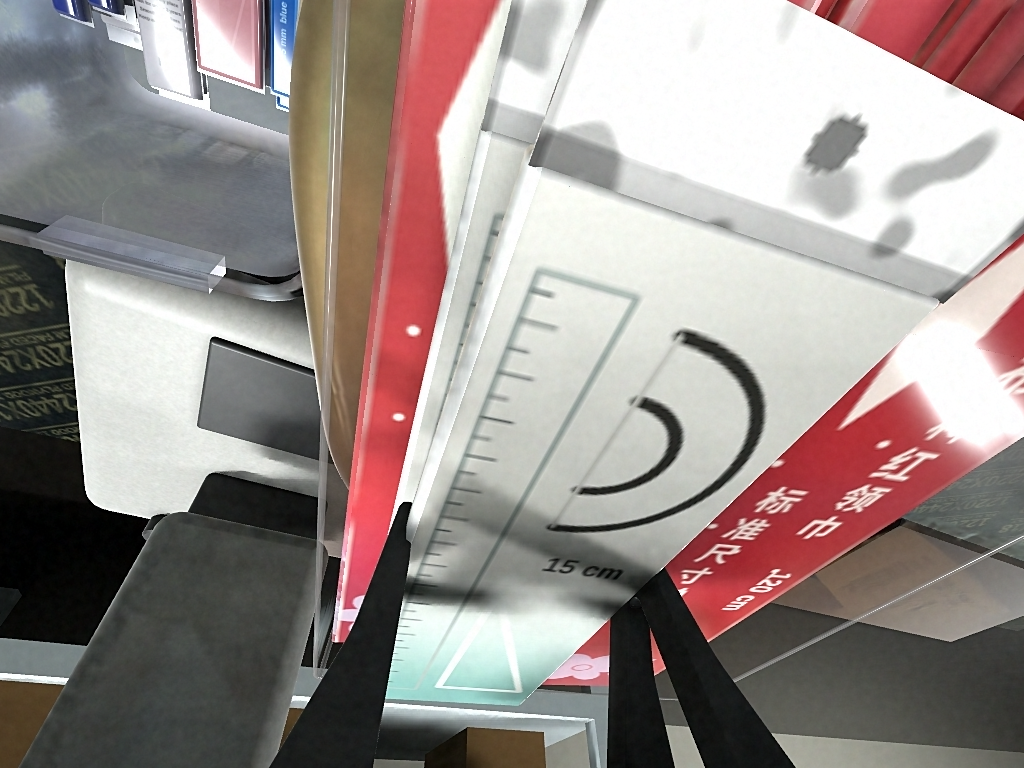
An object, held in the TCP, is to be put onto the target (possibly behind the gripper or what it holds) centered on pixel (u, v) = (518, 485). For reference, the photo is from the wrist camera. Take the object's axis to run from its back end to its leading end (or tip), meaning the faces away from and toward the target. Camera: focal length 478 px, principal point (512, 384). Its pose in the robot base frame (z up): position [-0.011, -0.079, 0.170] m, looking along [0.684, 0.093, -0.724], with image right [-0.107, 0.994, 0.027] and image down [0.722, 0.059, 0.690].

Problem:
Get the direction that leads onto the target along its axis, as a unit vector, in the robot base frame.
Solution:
[0.00, 0.00, -1.00]
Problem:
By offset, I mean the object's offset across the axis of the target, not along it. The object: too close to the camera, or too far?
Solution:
Too far
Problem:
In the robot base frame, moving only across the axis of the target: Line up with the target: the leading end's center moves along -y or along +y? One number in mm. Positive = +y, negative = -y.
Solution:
-1.0
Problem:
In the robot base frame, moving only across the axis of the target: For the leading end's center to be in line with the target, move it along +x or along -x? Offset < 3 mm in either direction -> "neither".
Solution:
-x
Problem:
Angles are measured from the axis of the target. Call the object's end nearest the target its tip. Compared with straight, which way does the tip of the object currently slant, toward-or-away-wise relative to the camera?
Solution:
Away from the camera
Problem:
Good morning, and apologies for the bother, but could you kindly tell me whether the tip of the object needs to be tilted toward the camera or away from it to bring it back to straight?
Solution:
Toward
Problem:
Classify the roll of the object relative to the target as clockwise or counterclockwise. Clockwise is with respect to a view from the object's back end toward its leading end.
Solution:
clockwise
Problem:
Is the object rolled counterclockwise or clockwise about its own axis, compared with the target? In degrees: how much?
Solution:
2° clockwise
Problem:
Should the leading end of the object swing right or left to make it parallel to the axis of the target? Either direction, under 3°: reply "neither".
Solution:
neither
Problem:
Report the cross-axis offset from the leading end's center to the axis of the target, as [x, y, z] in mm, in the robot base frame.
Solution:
[-8.1, -1.0, 0.0]
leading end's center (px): (521, 552)
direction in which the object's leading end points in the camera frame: [-0.04, -0.66, 0.75]
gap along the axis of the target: 15.5 mm
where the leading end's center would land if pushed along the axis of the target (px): (519, 501)
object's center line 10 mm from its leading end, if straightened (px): (523, 590)
